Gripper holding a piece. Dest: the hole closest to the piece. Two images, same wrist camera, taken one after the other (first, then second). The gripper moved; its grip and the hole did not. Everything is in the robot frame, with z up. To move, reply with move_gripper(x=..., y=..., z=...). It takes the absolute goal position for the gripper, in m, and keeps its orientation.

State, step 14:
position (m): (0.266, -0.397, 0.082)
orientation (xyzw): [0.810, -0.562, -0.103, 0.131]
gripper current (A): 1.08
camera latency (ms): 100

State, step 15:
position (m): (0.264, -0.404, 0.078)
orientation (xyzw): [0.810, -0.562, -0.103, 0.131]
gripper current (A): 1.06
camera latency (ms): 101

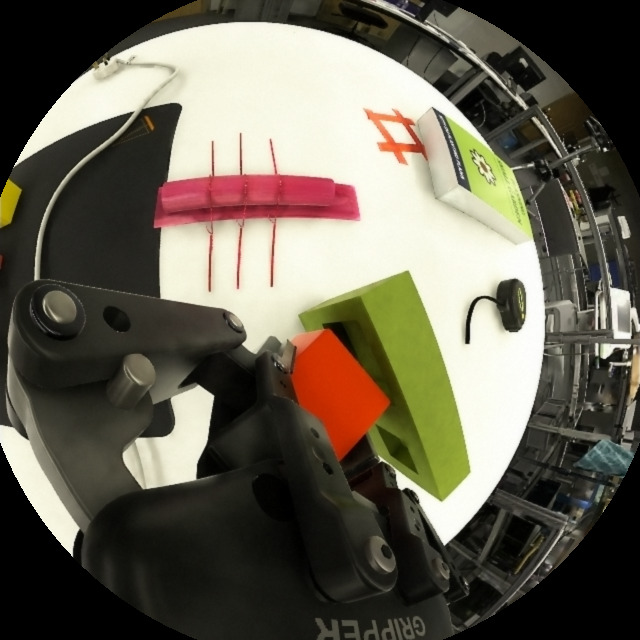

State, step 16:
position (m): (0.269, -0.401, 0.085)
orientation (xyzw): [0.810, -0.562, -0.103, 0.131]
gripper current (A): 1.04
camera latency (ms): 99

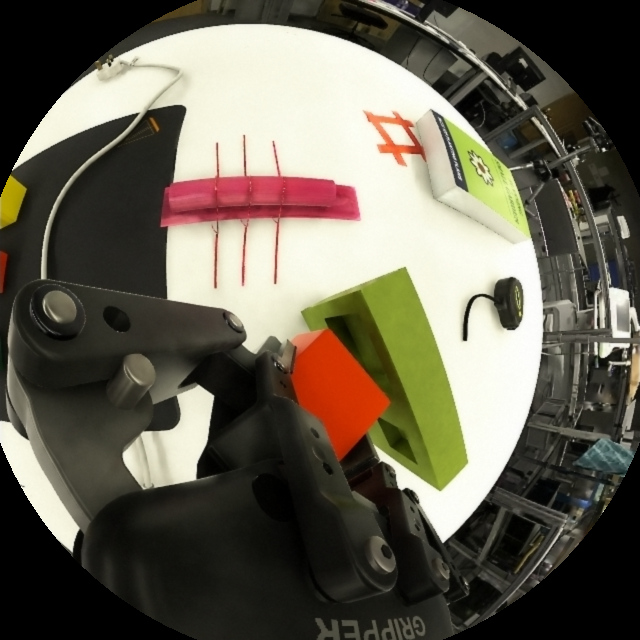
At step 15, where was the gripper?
(0.264, -0.404, 0.078)
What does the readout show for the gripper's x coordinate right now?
0.269 m
